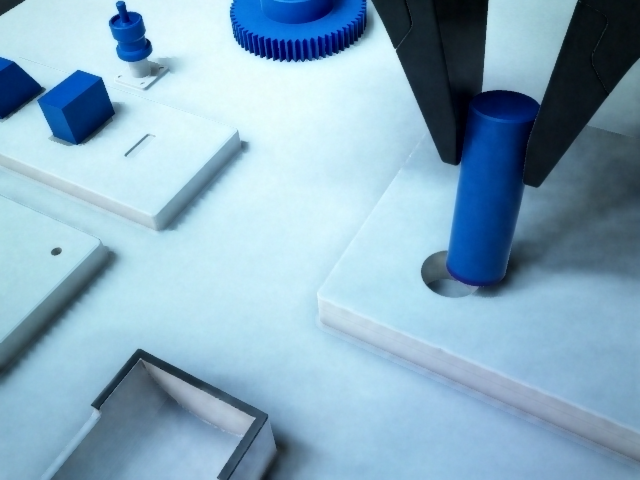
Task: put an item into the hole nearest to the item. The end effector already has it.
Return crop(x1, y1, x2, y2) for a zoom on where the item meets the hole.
crop(300, 50, 640, 390)
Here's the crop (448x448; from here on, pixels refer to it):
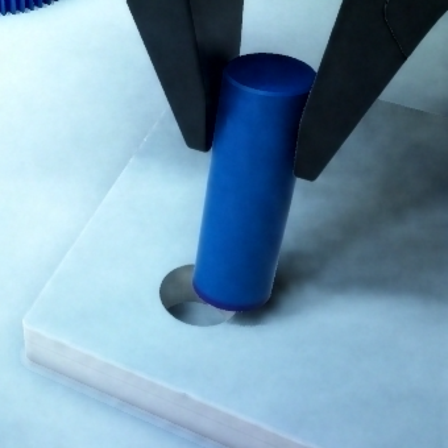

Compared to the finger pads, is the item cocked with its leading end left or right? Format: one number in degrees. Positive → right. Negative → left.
1

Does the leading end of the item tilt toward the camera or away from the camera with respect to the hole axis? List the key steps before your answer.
Leading end at (231, 287)
30 mm back along its center line: (253, 165)
If it were straight, that would be at (252, 184)
The difference has a component of 20.3 px away from the camera
At about 3.72 px/mm, that's 20.3 / 3.72 = 5.5 mm
Its tail end leans asin(5.5 / 30) = 11° that way, so its leading end points toward the camera
Final answer: Toward
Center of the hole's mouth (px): (199, 293)
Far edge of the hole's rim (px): (205, 264)
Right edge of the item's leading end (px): (270, 294)
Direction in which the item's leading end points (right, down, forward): [0.01, 0.78, 0.62]
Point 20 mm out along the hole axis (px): (210, 230)
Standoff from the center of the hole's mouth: 3.5 mm
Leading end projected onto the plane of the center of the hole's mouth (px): (228, 297)
